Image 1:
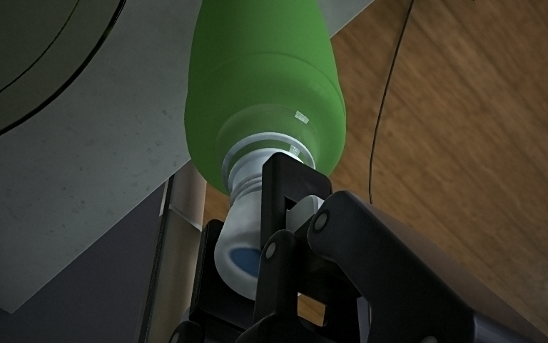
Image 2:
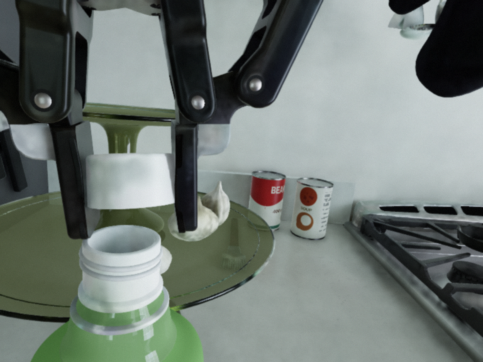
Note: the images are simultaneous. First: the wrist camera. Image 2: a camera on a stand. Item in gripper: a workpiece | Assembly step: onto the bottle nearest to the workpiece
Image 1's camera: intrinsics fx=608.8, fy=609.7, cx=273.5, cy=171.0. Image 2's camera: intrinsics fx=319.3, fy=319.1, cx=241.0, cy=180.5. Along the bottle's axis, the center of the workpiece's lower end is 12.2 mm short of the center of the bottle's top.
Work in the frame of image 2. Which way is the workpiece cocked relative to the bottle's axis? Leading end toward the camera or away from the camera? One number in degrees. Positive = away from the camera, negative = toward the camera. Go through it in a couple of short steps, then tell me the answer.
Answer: If it were straight, the workpiece would be seen about 72° from end-on
It's seen about 84° from end-on
Its back end leans 84 - 72 = 12° away from the camera, so its leading end points toward the camera
So: -12

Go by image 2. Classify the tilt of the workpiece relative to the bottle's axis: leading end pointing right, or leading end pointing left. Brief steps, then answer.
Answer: Leading end at (134,203)
10 mm back along its center line: (133,174)
If it were straight, that would be at (135,175)
The difference has a component of 1.7 px left
At about 3.05 px/mm, that's 1.7 / 3.05 = 0.6 mm
Its back end leans asin(0.6 / 10) = 3° that way, so its leading end points right
So: right

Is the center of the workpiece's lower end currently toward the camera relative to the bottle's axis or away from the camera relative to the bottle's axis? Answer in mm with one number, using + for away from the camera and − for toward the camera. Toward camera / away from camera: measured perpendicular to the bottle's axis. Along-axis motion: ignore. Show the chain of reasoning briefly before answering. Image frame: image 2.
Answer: Image 2: leading end at (134,203), bottle at (123,238)
Image 1: leading end at (273,230), bottle at (271,216)
Let g be the gap along the axis, d the offset away from image 2's camera, and s the offset to the right in image 2
s ≈ 3.8 mm
In image 2 it looks 11.9 mm out along the axis: 0.91 g + 0.41 d - 0.01 s = 11.9
In image 1 it looks 0.5 mm across the axis (right is positive): -0.83 d + 0.55 s = 0.5
Solving: g = 12.3 mm, d = 1.9 mm
So: 1.9
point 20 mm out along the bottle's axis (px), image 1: (273,258)
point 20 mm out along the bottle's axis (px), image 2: (123,183)
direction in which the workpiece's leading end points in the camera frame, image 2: [0.03, 1.00, 0.06]
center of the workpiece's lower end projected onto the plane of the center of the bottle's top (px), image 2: (134,235)
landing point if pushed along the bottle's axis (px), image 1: (272,206)

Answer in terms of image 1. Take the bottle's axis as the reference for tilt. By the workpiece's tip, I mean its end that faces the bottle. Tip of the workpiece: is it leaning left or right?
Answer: Right.

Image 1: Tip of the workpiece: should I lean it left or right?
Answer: Left.
